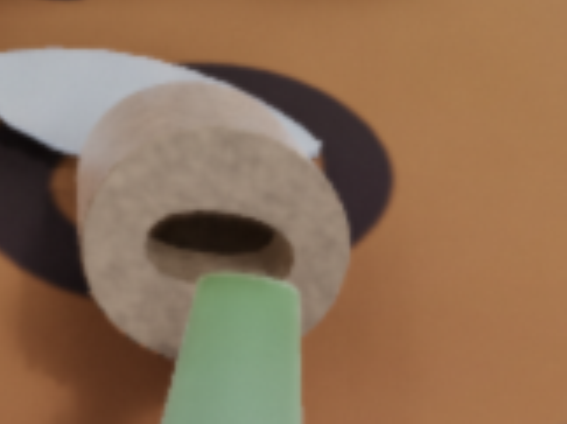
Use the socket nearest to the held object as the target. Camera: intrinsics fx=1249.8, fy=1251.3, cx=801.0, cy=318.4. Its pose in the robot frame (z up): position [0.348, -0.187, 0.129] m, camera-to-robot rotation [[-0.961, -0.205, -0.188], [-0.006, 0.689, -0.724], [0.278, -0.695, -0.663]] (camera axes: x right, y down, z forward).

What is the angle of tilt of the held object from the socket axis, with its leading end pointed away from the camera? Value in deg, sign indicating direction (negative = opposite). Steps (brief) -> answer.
Leading end at x=249, y=286
30 mm back along its center line: x=240, y=403
If it were straight, that would be at x=301, y=407
The difference has a component of 23.7 px nearer to the camera
At about 13.24 px/mm, that's 23.7 / 13.24 = 1.8 mm
Its back end leans asin(1.8 / 30) = 3° that way, so its leading end points further from the camera
Answer: 3
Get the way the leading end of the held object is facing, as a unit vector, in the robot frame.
[0.25, -0.84, -0.49]
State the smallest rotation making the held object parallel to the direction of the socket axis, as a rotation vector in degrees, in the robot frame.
[0, -4, 7]
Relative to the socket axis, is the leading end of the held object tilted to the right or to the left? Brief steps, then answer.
Leading end at x=249, y=286
30 mm back along its center line: x=240, y=403
If it were straight, that would be at x=301, y=407
The difference has a component of 54.6 px to the left
At about 15.48 px/mm, that's 54.6 / 15.48 = 3.5 mm
Its back end leans asin(3.5 / 30) = 7° that way, so its leading end points to the right
Answer: right
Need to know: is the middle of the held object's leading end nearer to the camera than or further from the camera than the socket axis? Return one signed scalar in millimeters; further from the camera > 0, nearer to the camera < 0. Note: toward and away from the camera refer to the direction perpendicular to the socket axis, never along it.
-2.4
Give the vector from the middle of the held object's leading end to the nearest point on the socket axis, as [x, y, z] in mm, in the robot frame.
[-0.2, 1.2, -2.3]
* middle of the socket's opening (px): x=221, y=250
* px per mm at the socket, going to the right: 10.3
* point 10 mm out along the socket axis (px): x=232, y=276
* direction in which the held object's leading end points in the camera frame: [-0.37, -0.29, 0.88]
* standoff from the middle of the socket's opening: 22.3 mm
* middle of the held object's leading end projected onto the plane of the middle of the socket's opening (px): x=223, y=226
